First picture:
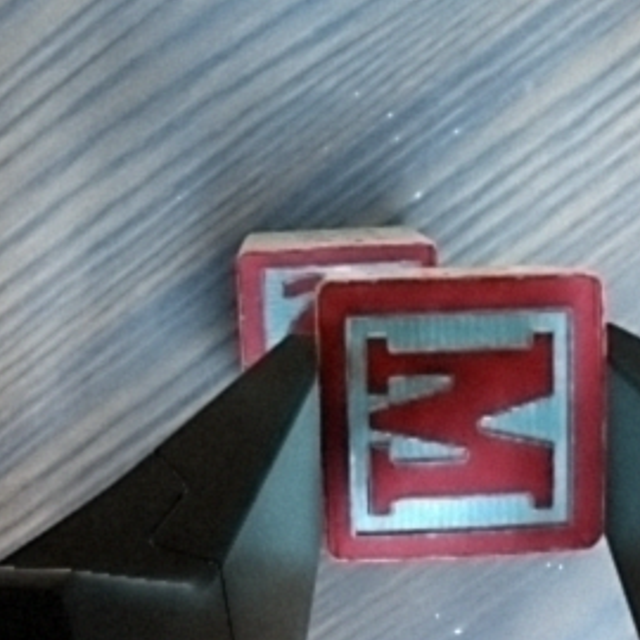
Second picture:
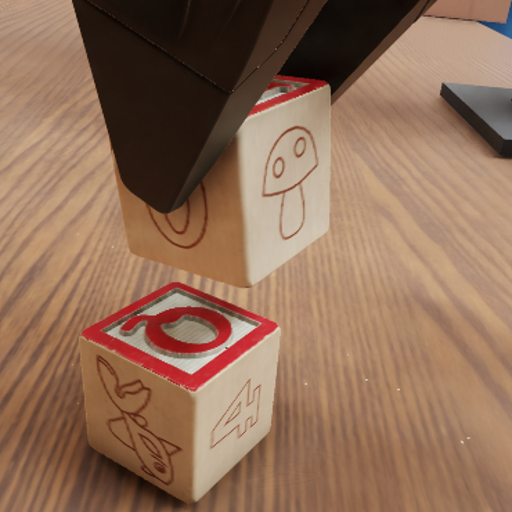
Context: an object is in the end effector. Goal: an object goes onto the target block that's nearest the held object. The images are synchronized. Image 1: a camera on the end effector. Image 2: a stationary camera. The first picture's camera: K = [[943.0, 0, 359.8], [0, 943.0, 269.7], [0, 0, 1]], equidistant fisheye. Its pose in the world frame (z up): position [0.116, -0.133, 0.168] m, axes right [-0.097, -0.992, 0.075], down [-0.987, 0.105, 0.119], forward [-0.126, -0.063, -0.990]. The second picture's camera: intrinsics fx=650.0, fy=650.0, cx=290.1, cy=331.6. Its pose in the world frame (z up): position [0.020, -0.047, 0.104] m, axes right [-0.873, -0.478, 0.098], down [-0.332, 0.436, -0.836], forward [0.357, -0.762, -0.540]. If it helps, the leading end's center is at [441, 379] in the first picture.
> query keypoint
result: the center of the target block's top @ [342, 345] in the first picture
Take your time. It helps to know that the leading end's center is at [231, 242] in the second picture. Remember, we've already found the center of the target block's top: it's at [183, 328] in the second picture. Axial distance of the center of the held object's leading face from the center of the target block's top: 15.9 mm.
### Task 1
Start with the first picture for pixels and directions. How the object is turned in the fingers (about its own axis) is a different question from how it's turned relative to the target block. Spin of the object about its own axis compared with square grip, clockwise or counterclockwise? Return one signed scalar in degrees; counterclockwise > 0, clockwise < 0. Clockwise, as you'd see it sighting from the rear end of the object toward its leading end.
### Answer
0

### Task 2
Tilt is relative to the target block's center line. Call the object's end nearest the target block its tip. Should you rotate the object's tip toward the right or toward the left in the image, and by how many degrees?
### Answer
Toward the left, 4°

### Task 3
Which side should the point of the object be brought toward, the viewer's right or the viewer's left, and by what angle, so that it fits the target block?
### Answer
The viewer's left, 4°

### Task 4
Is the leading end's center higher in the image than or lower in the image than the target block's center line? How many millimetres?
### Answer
Lower, 1.7 mm

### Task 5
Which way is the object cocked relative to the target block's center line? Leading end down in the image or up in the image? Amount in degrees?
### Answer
Down, 5 degrees

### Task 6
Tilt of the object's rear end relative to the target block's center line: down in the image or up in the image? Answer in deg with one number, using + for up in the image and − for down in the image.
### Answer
5
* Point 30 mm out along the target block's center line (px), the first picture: [356, 395]
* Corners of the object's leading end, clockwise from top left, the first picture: [325, 271], [549, 264], [551, 482], [333, 491]
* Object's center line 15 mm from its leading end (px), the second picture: [225, 170]
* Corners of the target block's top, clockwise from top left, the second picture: [73, 332], [174, 278], [284, 324], [194, 393]
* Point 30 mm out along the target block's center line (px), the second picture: [184, 188]
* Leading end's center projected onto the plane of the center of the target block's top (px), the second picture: [228, 308]
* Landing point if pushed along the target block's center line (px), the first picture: [424, 355]
